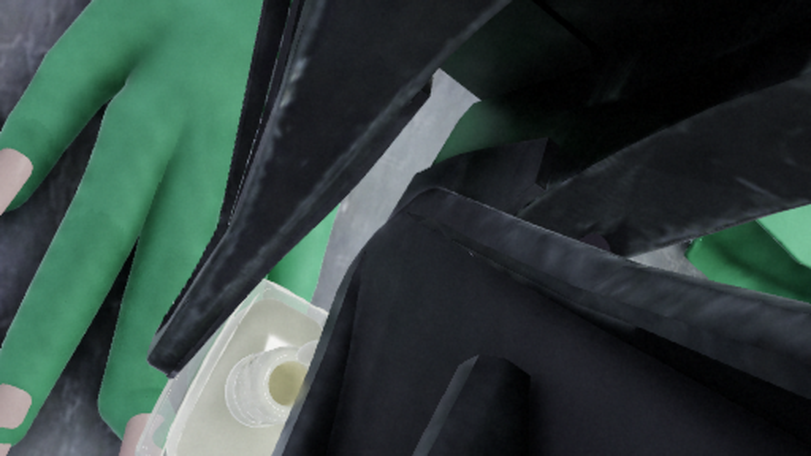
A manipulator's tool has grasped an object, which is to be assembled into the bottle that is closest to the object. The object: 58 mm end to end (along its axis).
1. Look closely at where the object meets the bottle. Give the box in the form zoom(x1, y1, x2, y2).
zoom(160, 250, 340, 430)
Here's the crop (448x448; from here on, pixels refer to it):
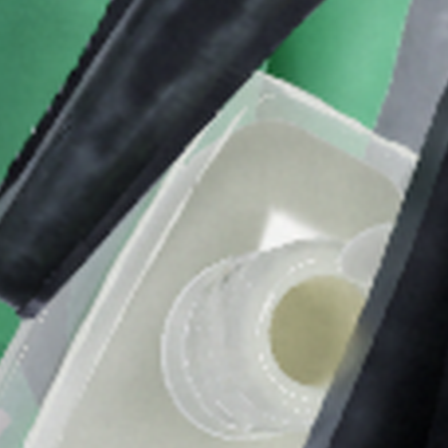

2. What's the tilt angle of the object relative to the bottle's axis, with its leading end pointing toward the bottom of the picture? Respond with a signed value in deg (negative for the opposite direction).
-7

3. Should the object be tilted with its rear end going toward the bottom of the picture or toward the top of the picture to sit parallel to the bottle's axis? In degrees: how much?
up, 7 deg

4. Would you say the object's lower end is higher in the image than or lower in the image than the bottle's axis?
higher

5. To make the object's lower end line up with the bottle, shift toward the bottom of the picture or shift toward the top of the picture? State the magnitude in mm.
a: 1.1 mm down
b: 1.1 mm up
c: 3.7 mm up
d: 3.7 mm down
d

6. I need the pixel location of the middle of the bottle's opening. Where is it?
(324, 330)

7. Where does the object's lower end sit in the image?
(357, 255)

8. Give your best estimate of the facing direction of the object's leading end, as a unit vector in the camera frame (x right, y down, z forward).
[-0.52, 0.14, 0.84]

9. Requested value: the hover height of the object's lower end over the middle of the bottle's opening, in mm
8.2 mm

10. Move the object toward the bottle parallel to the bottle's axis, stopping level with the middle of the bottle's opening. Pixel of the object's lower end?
(308, 271)
